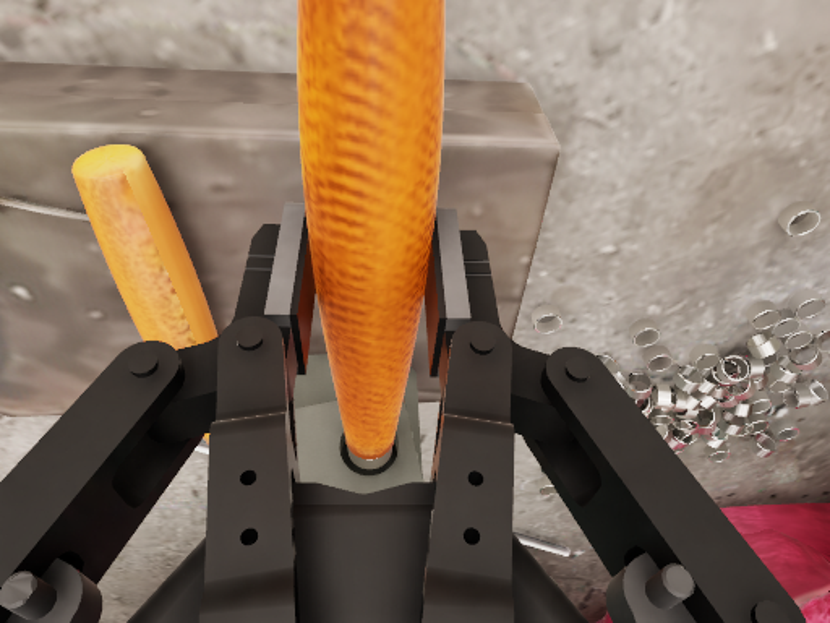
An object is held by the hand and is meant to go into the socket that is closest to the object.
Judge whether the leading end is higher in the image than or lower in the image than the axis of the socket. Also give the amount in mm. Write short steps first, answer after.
Leading end at (370, 450), socket at (369, 445)
Gap along the axis ≈ 3.1 mm
Pushed straight in, it lands at (369, 452)
Its miss has a component of 6.4 px down in the image
Scale that way ≈ 2.48 px/mm
Offset = 6.4 / 2.48 = 2.6 mm
Answer: lower, 2.6 mm

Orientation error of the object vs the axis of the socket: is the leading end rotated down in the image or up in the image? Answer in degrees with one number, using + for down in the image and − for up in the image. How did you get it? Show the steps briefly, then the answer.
Leading end at (370, 450)
50 mm back along its center line: (370, 383)
If it were straight, that would be at (370, 411)
The difference has a component of 29.5 px up in the image
At about 2.95 px/mm, that's 29.5 / 2.95 = 10.0 mm
Its tail end leans asin(10.0 / 50) = 12° that way, so its leading end points down in the image
Answer: 12
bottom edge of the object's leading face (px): (369, 470)
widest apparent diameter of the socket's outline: 60 px
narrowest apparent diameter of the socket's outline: 58 px
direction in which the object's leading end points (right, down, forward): [-0.06, 0.63, 0.78]
